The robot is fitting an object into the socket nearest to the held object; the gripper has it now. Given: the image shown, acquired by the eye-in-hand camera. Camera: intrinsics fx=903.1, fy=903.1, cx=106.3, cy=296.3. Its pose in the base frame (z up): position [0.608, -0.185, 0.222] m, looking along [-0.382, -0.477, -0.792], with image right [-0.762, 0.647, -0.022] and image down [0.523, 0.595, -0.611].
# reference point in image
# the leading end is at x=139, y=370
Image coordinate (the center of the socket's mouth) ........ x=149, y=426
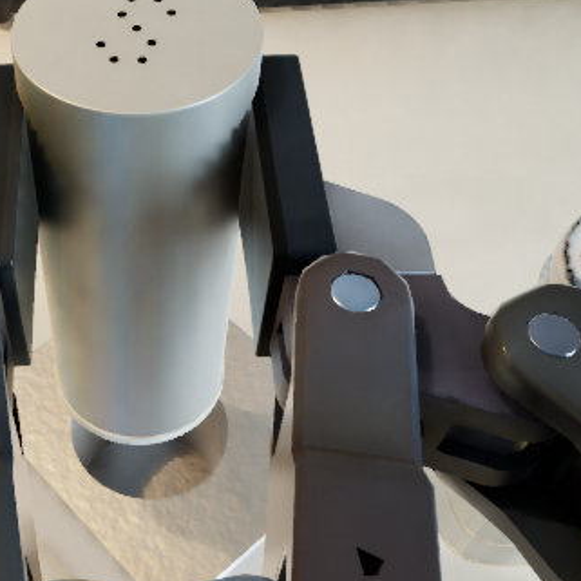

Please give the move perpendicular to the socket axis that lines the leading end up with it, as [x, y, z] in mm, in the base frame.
[-5.2, -2.1, 0.0]
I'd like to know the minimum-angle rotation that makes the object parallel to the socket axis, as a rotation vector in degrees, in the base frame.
[0, -1, 0]
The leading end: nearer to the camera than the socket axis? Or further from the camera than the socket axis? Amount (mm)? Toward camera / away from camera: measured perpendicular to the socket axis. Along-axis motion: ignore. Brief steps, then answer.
Leading end at x=139, y=370, socket at x=149, y=426
Gap along the axis ≈ 30.8 mm
Pushed straight in, it lands at x=138, y=445
Its miss has a component of 19.8 px nearer to the camera
Scale that way ≈ 3.93 px/mm
Offset = 19.8 / 3.93 = 5.0 mm
Answer: nearer, 5.0 mm
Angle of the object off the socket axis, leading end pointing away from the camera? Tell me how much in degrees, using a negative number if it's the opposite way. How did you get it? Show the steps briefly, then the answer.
If it were straight, the object would be seen about 33° from end-on
It's seen about 33° from end-on
Its top leans 33 - 33 = 0°
Answer: 0
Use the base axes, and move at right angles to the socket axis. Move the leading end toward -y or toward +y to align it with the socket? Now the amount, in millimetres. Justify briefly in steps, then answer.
Move to the right ≈ 2.4 mm, along [-0.73, 0.68, 0.00]
Move further from the camera ≈ 5.0 mm, along [-0.68, -0.73, 0.00]
y: 2.4 × 0.68 + 5.0 × -0.73 = -2.0 mm
Answer: -y, 2.0 mm
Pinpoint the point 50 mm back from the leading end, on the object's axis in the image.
x=138, y=193
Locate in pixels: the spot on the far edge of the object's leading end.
x=141, y=303
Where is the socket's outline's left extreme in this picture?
x=70, y=424
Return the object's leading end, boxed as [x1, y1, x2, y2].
[55, 303, 223, 445]
